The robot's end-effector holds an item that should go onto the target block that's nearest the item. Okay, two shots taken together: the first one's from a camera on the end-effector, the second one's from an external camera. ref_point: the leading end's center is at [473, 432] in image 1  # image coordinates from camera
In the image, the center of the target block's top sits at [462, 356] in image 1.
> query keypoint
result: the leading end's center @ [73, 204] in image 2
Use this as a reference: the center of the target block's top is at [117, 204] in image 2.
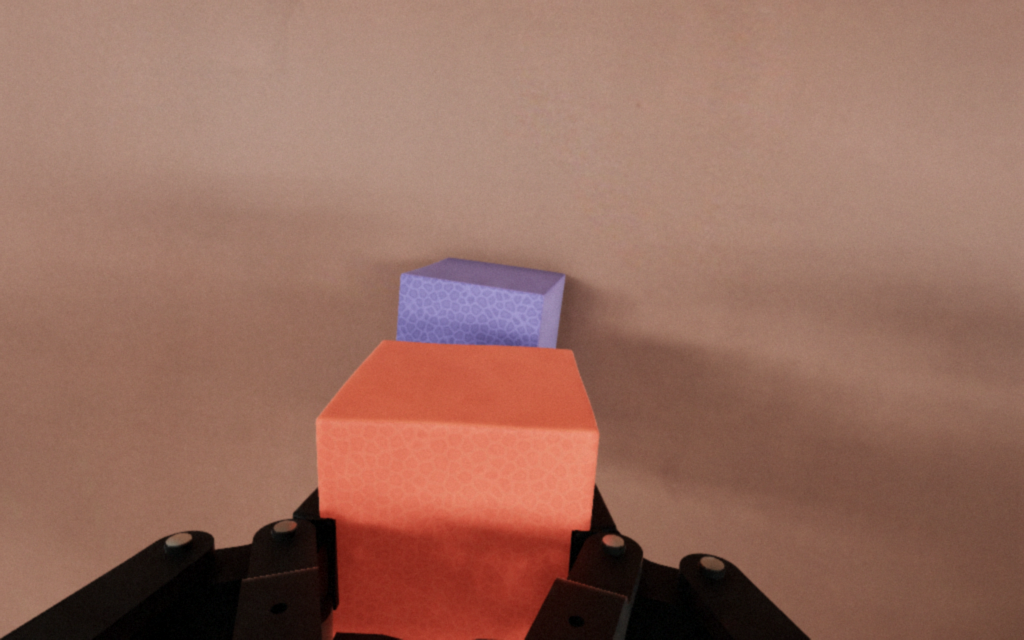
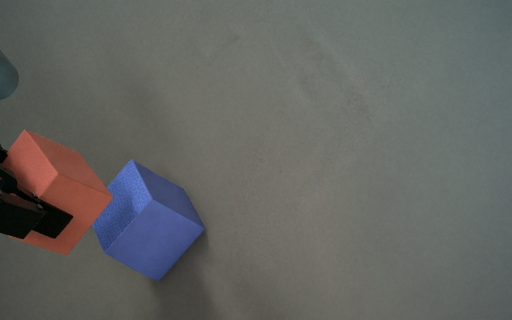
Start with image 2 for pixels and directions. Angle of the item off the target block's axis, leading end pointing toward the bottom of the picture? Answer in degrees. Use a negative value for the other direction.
-5

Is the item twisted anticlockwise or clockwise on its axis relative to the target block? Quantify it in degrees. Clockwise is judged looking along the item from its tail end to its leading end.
anticlockwise, 4°

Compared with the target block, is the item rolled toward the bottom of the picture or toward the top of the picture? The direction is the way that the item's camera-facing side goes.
up

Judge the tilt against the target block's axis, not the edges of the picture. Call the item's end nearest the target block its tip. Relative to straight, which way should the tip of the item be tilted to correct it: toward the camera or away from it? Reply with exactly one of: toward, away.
toward

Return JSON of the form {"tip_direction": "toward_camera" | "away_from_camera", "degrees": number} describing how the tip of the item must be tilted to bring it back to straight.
{"tip_direction": "toward_camera", "degrees": 11}

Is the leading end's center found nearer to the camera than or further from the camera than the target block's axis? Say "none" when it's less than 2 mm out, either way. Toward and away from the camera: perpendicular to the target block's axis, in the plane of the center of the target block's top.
nearer

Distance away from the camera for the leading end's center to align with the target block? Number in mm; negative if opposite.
13.6
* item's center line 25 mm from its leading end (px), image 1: [466, 470]
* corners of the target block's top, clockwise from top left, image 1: [398, 272], [545, 294], [526, 439], [389, 411]
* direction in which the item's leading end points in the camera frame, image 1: [0.02, -0.24, 0.97]
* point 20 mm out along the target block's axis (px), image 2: [98, 194]
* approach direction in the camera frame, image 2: [0.68, 0.43, 0.60]
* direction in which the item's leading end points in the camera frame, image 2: [0.60, 0.31, 0.74]
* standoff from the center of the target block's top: 43.7 mm
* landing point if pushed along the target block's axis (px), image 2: [115, 227]
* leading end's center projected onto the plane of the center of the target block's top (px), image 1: [504, 388]

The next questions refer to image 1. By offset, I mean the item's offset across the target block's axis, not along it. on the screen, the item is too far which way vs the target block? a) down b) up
a

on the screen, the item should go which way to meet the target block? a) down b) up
b
